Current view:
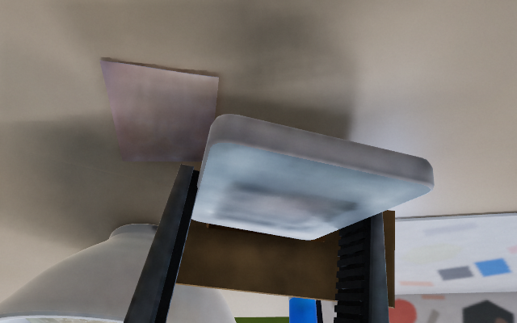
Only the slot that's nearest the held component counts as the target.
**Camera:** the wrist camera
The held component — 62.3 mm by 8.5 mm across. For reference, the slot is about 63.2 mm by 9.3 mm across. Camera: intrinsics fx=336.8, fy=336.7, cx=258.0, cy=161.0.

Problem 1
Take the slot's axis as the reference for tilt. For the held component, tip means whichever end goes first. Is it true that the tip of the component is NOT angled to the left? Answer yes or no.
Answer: no
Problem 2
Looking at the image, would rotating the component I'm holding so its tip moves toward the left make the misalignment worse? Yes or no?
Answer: Yes
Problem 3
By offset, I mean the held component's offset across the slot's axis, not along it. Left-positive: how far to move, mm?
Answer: -8.6 mm
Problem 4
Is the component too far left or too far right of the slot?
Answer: left
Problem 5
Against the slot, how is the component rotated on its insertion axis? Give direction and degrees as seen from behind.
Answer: Clockwise 2°
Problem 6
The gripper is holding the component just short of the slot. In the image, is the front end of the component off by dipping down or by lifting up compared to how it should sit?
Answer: down
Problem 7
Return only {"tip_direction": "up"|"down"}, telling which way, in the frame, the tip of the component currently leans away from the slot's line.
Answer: {"tip_direction": "down"}
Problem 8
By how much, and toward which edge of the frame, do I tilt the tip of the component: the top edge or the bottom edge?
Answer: 7° toward the top edge
